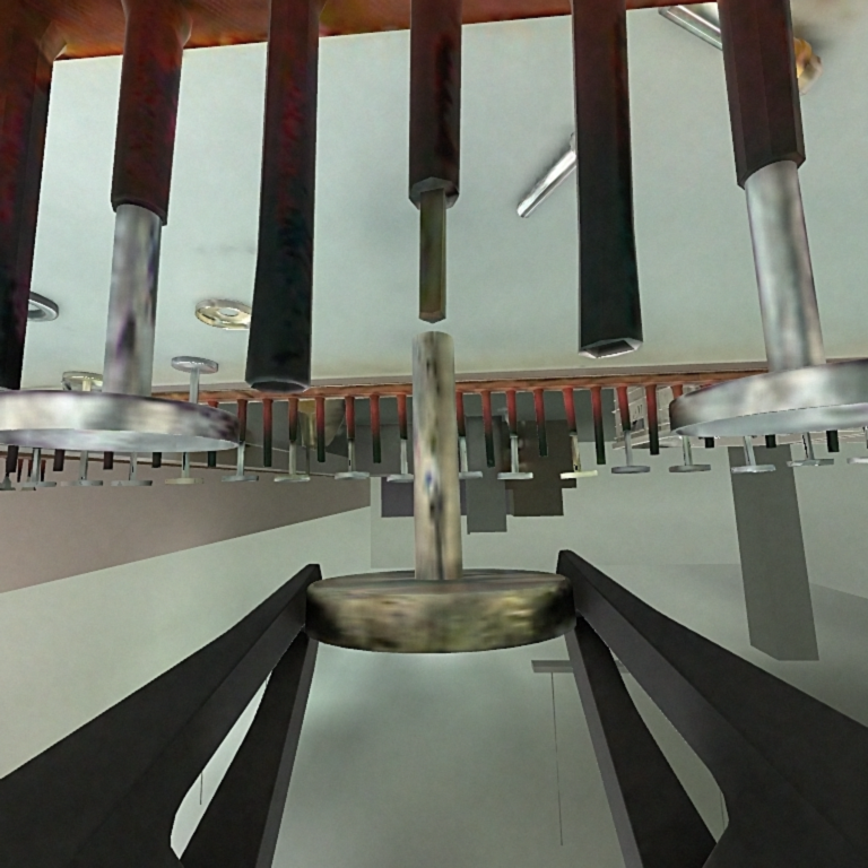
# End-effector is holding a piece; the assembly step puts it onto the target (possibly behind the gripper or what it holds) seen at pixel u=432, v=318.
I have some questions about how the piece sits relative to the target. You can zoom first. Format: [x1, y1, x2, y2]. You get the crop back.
[380, 270, 530, 420]
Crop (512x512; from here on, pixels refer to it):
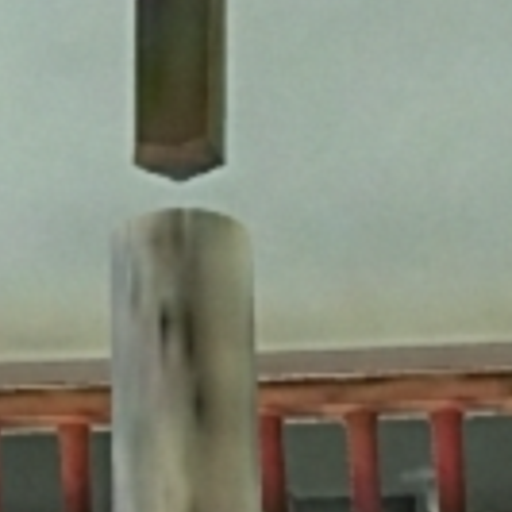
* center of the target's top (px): [180, 164]
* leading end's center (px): [180, 243]
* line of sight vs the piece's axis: 63 deg
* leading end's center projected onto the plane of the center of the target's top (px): [178, 162]
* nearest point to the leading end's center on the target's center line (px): [182, 245]
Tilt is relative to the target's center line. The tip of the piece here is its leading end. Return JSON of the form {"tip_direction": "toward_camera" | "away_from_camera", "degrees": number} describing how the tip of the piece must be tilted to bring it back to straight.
{"tip_direction": "toward_camera", "degrees": 7}
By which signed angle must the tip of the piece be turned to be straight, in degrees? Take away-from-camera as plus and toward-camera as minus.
-7°
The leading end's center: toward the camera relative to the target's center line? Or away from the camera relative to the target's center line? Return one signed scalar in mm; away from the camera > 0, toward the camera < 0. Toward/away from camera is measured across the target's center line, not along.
-0.5
